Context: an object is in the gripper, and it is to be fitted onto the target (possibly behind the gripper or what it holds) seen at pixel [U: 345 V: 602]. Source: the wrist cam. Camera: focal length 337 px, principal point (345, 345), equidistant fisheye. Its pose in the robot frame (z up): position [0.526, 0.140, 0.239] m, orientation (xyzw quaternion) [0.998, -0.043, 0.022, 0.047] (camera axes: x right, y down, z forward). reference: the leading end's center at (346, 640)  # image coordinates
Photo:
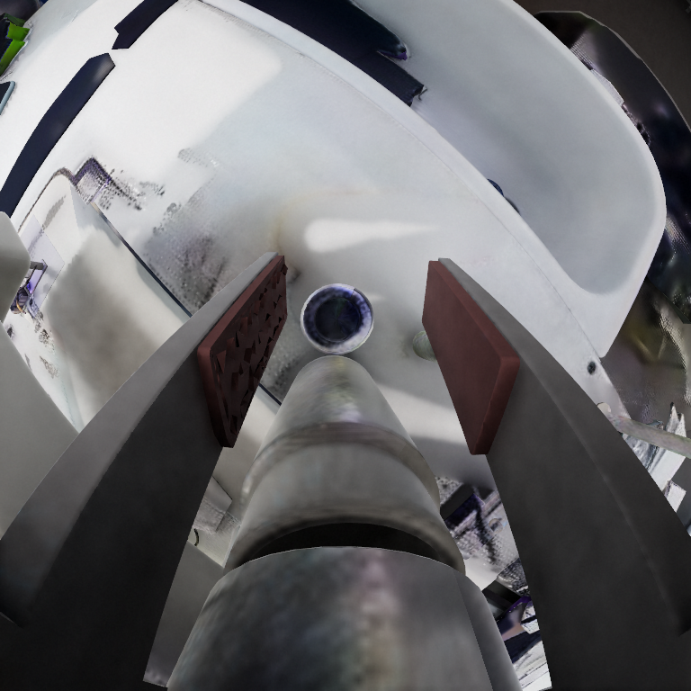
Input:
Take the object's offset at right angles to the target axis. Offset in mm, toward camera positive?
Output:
-10.0 mm
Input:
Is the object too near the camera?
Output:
No
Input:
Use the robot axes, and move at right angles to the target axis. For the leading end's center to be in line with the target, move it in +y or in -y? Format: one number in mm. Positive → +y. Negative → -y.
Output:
10.0
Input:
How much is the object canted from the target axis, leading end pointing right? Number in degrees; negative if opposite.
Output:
3.9
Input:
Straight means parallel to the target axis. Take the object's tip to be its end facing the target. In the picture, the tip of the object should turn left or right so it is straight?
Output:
left
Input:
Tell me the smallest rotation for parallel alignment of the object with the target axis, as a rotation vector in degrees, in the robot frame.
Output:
[-2, 4, 0]
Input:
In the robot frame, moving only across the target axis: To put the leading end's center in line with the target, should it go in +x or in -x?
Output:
+x
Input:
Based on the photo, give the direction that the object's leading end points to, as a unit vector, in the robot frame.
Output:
[0.07, 0.03, -1.00]
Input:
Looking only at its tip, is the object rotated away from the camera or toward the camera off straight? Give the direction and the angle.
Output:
Toward the camera, 1.8°
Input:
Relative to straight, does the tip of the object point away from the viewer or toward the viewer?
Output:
toward
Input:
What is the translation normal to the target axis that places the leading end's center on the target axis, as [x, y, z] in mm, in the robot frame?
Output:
[0.8, 10.0, 0.0]
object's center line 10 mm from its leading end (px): (346, 675)
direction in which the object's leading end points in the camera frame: [0.02, -0.13, 0.99]
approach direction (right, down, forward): [-0.05, -0.09, 0.99]
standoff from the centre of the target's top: 4.1 mm
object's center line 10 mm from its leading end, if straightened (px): (349, 675)
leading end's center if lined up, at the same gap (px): (346, 615)
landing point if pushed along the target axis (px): (345, 627)
